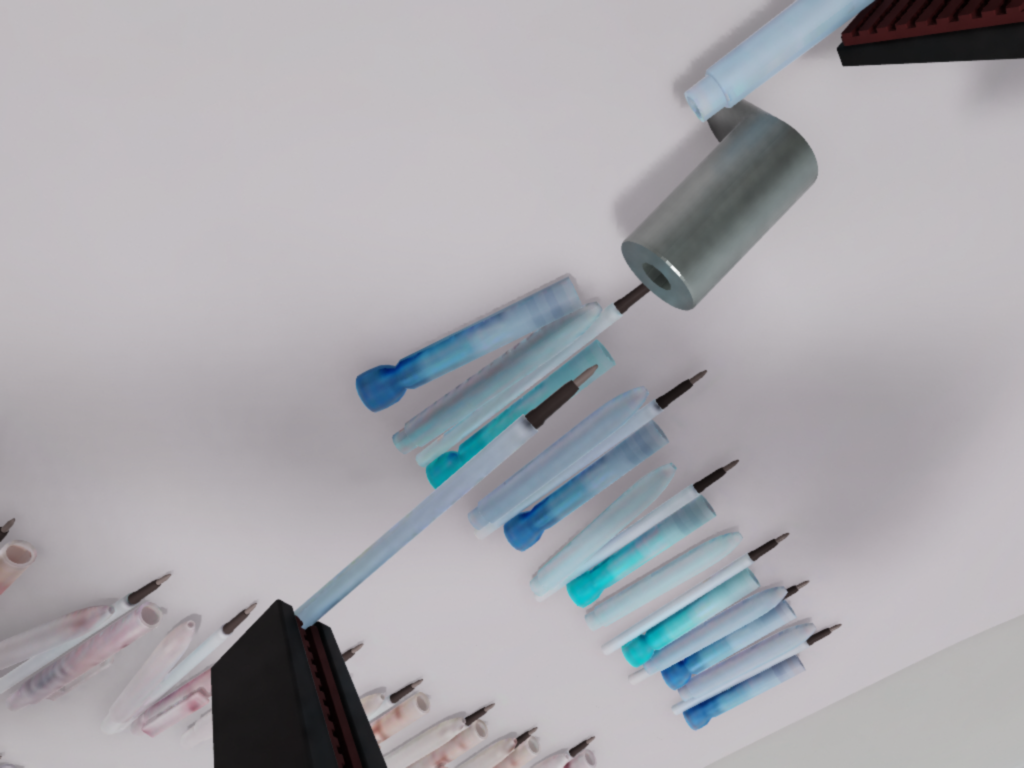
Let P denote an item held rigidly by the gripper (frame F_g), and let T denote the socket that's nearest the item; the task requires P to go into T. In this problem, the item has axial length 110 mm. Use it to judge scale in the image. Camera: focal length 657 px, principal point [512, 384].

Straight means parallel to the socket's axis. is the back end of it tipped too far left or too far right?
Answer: left
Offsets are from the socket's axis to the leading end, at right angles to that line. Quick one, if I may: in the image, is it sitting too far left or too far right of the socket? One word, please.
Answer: right
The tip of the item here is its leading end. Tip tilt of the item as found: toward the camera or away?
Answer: As found, the tip is tilted 7° toward the camera.
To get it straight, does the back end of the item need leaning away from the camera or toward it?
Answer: Toward the camera
